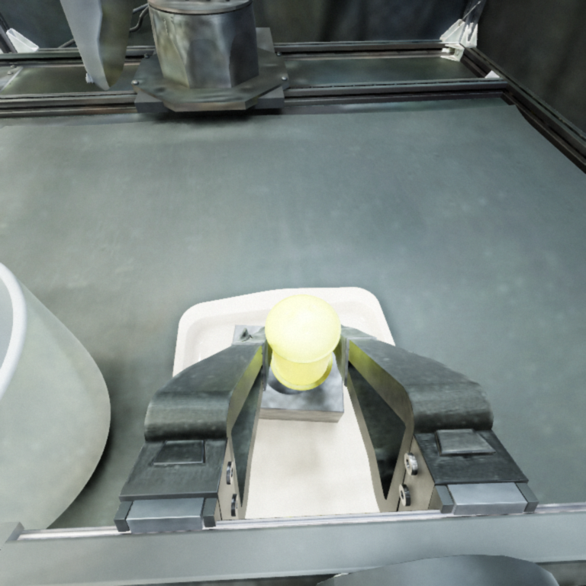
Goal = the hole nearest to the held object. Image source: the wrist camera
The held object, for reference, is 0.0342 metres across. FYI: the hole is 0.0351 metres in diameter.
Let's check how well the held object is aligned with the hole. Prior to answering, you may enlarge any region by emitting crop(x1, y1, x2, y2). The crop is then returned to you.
crop(220, 270, 390, 440)
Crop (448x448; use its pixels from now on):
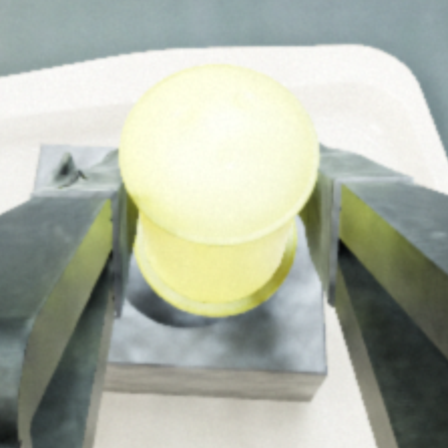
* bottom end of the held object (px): (214, 234)
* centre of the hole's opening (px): (187, 249)
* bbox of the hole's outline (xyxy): [110, 178, 265, 328]
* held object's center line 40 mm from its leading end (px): (219, 151)
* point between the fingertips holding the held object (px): (214, 154)
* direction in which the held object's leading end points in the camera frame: [0.00, 0.53, 0.85]
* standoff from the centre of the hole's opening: 14.2 mm
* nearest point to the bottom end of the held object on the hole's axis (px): (188, 224)
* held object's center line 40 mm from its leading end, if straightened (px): (224, 143)
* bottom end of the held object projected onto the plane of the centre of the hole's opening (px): (212, 259)
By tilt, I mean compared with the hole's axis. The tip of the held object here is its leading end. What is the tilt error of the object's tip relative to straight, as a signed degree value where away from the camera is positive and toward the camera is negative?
+2°
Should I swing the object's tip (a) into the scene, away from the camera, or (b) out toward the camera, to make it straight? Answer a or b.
b
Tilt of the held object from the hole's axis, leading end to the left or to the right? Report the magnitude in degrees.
right, 1°
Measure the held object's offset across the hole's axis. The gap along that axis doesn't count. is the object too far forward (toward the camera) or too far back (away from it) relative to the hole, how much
too far forward, 1.8 mm
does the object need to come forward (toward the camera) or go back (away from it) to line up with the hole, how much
back, 1.8 mm
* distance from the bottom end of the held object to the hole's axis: 5.9 mm
